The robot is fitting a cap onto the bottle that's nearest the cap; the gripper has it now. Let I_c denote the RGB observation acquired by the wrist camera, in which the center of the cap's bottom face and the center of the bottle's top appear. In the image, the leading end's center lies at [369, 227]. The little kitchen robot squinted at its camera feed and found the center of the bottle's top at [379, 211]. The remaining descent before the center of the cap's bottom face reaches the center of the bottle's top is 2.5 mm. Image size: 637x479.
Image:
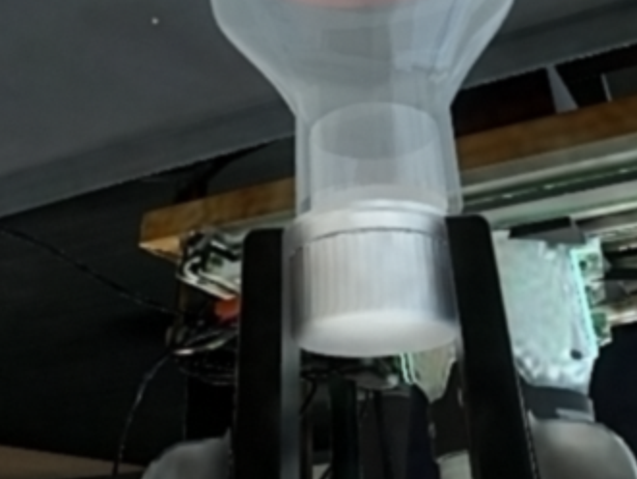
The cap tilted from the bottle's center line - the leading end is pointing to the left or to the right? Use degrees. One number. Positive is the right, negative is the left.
-0.1
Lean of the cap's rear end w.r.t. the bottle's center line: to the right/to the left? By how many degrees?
0.1° right
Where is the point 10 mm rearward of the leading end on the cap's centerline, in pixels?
[373, 293]
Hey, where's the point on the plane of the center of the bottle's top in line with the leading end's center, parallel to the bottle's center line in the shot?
[368, 212]
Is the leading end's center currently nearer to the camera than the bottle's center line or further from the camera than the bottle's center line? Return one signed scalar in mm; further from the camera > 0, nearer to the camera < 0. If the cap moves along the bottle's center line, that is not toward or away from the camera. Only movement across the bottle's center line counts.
0
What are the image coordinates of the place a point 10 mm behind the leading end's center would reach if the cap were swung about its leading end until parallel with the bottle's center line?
[373, 293]
